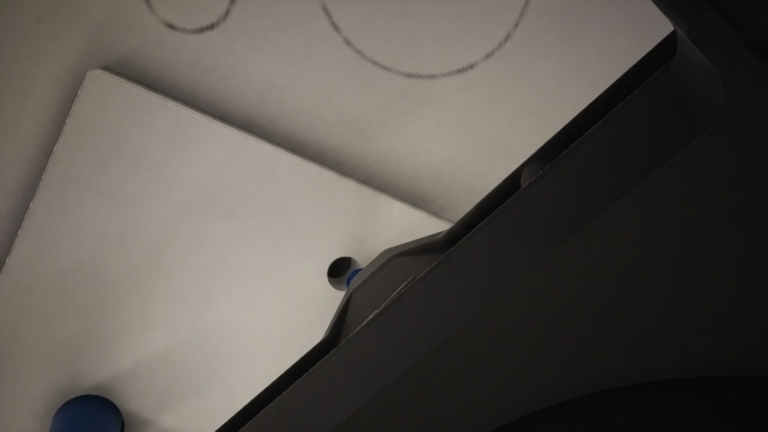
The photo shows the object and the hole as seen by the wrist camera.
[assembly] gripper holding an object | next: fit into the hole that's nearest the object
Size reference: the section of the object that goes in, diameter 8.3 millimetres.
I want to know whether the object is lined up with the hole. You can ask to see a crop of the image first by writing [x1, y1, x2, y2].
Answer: [290, 220, 410, 340]
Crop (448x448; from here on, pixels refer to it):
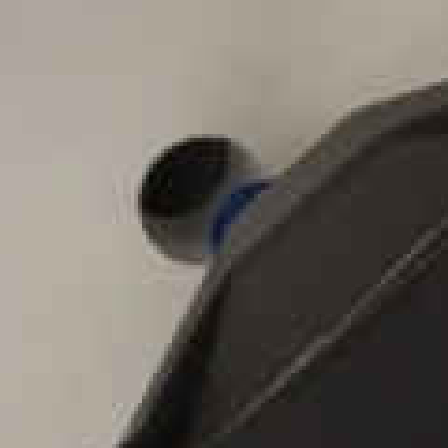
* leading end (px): (266, 240)
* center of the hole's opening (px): (205, 201)
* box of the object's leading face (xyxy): [207, 179, 323, 300]
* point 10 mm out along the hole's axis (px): (233, 237)
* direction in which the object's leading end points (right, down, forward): [-0.31, -0.01, 0.95]
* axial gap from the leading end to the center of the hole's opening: 5 mm
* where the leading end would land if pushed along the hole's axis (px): (250, 222)

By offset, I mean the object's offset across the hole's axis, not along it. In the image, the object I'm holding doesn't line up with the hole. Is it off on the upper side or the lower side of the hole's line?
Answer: lower

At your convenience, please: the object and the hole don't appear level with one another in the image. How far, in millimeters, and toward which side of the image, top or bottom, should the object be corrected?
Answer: Toward the top, 2 mm

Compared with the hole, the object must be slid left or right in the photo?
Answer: Left

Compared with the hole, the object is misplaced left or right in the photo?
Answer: Right

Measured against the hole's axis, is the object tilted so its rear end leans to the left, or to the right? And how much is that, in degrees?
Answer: right, 5°

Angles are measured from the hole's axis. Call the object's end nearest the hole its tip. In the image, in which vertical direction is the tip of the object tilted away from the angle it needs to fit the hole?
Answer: Down

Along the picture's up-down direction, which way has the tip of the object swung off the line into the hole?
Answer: Downward
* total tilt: 10°
